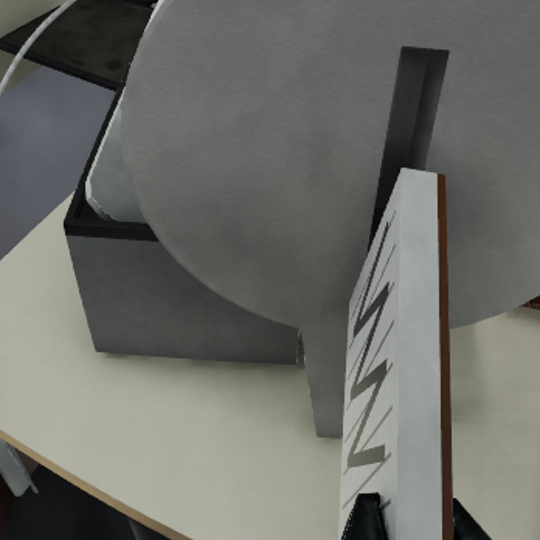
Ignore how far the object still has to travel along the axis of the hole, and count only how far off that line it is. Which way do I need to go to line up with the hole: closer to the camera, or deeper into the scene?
Closer to the camera.
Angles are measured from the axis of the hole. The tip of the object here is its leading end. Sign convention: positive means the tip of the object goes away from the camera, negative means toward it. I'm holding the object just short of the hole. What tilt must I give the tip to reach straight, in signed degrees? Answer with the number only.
12.1
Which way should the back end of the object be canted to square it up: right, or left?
It should be canted right.
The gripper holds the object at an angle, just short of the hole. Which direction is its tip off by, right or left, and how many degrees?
Right, 7.9 degrees
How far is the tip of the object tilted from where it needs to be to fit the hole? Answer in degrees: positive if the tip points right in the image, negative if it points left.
+7.9°
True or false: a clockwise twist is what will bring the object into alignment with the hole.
False
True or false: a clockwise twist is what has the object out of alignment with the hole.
True
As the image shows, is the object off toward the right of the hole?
No
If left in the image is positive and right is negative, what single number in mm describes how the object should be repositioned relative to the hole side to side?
-5.5 mm
